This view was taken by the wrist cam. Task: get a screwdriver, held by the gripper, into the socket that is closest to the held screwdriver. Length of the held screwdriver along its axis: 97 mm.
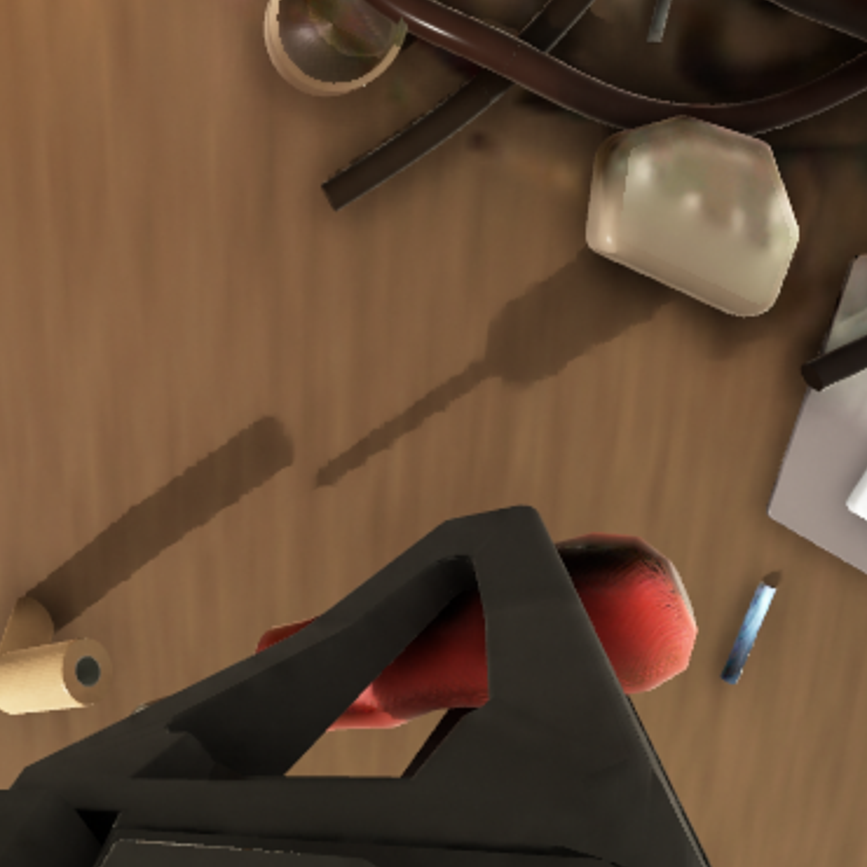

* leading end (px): (131, 718)
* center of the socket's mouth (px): (87, 671)
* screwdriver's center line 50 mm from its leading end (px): (362, 666)
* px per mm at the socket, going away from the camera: 4.1
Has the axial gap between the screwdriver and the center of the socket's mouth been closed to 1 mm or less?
yes
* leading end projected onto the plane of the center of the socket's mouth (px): (128, 719)
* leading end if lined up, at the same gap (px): (90, 670)
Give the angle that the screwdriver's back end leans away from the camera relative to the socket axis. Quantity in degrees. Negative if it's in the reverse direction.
7
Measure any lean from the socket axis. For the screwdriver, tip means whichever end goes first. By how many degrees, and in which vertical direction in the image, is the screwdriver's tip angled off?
5° down
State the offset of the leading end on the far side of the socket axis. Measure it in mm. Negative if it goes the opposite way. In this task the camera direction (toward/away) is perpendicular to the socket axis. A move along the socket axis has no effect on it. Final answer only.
9
